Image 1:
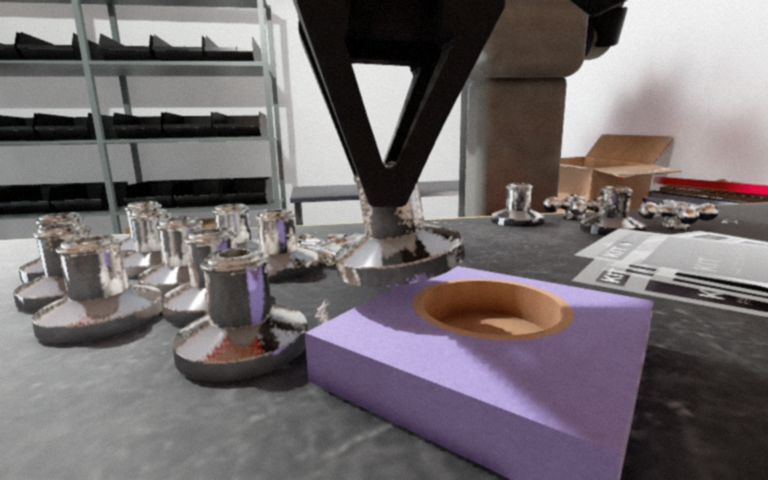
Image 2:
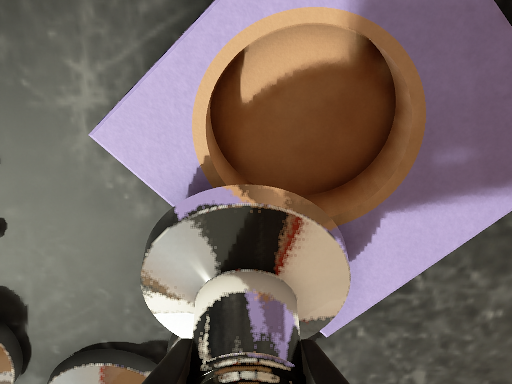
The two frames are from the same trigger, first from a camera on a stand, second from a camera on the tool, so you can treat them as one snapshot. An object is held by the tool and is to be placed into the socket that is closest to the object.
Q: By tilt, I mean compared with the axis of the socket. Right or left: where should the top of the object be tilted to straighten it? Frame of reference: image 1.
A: right

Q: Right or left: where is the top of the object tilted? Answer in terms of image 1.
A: left

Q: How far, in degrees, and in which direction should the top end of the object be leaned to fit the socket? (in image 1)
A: 8° to the right

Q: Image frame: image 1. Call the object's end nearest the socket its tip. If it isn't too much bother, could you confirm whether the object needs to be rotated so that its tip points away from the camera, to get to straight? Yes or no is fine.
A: No

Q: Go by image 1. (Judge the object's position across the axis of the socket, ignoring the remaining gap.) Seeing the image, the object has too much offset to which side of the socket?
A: The left

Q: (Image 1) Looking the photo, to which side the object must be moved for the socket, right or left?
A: Right

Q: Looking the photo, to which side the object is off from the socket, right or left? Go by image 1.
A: Left

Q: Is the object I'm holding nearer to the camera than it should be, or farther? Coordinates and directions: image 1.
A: It's farther than it should be.

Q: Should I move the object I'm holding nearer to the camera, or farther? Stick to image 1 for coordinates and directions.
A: I should move it nearer.
